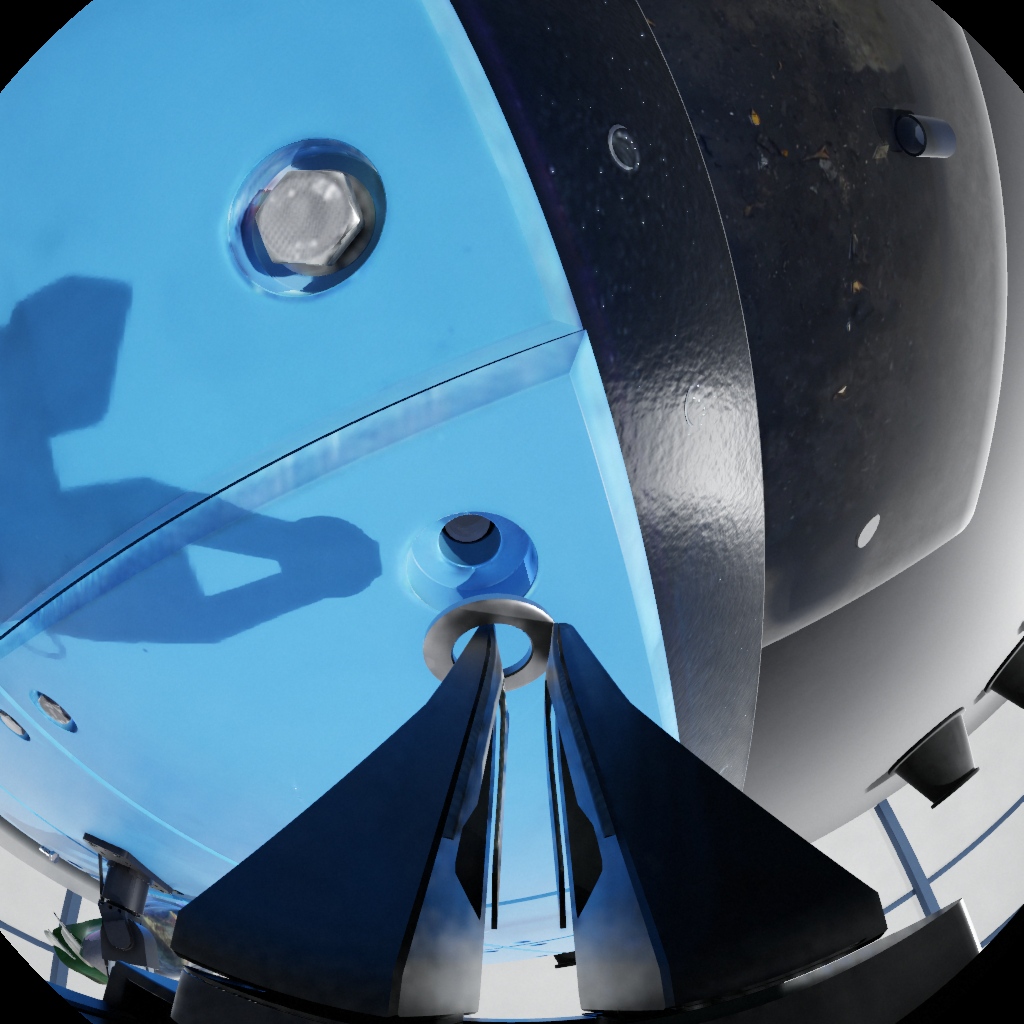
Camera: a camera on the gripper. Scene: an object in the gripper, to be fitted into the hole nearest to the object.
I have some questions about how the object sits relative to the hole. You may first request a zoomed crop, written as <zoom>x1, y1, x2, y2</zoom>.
<zoom>270, 310, 710, 750</zoom>
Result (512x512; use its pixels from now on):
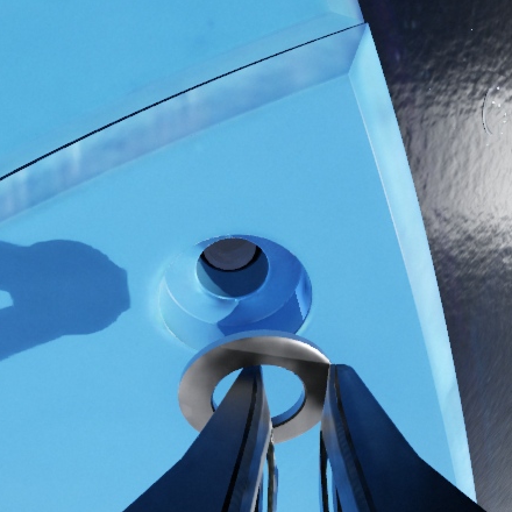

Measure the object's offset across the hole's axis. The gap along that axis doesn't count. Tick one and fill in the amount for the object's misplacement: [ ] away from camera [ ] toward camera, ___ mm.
Toward camera, 9.3 mm

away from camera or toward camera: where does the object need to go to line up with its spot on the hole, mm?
away from camera, 9.3 mm
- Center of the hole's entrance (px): (235, 302)
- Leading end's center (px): (257, 389)
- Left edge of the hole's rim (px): (159, 309)
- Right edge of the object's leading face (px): (335, 379)
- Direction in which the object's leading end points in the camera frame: [-0.13, -0.48, 0.87]
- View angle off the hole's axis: 37°
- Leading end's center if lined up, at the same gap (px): (248, 422)
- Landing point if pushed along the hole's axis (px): (242, 271)
